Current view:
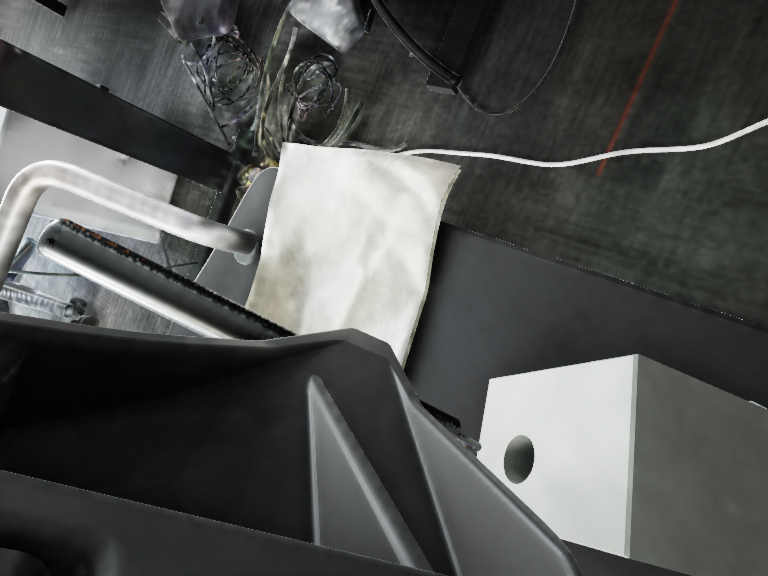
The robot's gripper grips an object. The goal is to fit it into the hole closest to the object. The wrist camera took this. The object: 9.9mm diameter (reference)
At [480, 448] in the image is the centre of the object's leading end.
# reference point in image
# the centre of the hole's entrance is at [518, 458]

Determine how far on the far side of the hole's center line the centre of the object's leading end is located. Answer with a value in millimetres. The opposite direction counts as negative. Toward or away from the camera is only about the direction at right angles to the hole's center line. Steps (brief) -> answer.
Leading end at [480, 448], hole at [518, 458]
Gap along the axis ≈ 12.6 mm
Pushed straight in, it lands at [521, 461]
Its miss has a component of 3.8 px toward the camera
Scale that way ≈ 2.47 px/mm
Offset = 3.8 / 2.47 = 1.5 mm
So: -1.5
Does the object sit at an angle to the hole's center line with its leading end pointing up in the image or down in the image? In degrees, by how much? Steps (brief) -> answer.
Leading end at [480, 448]
50 mm back along its center line: [303, 360]
If it were straight, that would be at [291, 388]
The difference has a component of 30.1 px up in the image
At about 4.6 px/mm, that's 30.1 / 4.6 = 6.5 mm
Its back end leans asin(6.5 / 50) = 7° that way, so its leading end points down in the image
So: Down, 7°
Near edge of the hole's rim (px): [533, 463]
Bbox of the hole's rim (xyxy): [503, 434, 534, 483]
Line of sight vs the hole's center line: 53°
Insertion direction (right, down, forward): [0.89, 0.36, 0.27]
